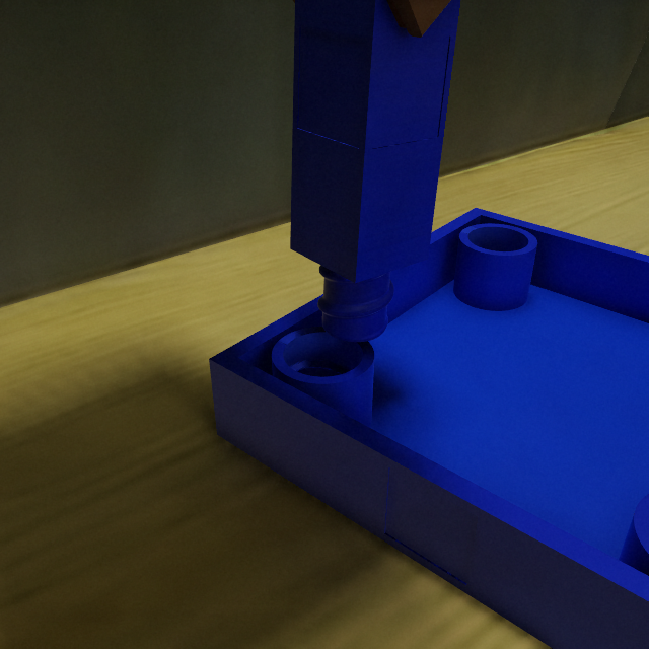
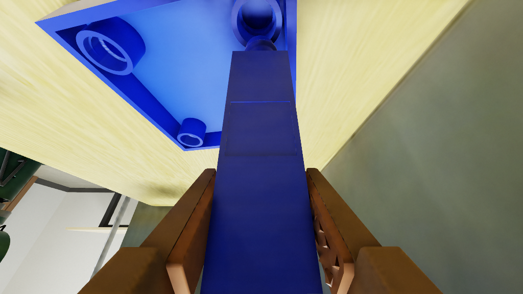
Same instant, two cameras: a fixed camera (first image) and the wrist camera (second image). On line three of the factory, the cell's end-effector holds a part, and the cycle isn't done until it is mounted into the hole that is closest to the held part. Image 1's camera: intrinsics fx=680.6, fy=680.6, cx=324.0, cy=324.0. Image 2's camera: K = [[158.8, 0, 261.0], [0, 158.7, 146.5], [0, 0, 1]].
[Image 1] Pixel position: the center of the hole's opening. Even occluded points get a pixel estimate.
(323, 353)
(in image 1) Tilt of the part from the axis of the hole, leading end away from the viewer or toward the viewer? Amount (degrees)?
3° toward
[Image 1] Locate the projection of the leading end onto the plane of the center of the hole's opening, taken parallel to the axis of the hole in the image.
(353, 334)
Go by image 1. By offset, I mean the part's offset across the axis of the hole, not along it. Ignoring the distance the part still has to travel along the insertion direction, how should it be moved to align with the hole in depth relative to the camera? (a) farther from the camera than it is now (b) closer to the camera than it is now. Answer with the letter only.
b
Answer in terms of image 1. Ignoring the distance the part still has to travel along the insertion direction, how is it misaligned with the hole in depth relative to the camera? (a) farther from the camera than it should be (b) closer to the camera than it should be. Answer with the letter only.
a
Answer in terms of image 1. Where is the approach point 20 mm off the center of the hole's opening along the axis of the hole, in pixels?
(323, 296)
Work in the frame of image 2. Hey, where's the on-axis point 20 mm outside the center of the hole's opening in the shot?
(255, 39)
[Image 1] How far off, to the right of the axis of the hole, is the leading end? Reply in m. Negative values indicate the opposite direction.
0.010
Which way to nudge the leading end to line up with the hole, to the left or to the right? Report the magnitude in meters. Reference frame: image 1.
0.010 m left
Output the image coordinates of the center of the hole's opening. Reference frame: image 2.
(256, 24)
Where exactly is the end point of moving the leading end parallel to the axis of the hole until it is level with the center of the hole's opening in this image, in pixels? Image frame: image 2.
(260, 48)
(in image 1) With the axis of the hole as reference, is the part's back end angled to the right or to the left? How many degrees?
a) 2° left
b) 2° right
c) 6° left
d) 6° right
b
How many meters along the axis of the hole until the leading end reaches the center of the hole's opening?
0.003 m
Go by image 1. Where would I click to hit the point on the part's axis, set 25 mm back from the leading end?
(359, 254)
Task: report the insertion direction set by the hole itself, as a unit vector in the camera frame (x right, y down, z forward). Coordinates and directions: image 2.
[0.00, -0.85, 0.53]
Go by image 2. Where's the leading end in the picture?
(260, 50)
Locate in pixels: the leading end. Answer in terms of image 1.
(354, 326)
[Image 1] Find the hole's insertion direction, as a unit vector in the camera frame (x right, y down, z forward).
[0.00, 0.85, 0.52]
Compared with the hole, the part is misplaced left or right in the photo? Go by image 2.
Right
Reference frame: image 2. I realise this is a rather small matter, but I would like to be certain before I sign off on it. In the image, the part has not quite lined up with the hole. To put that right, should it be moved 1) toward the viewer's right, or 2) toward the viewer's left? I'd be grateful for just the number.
2
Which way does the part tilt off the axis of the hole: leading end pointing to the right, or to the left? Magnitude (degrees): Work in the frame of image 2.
1° left
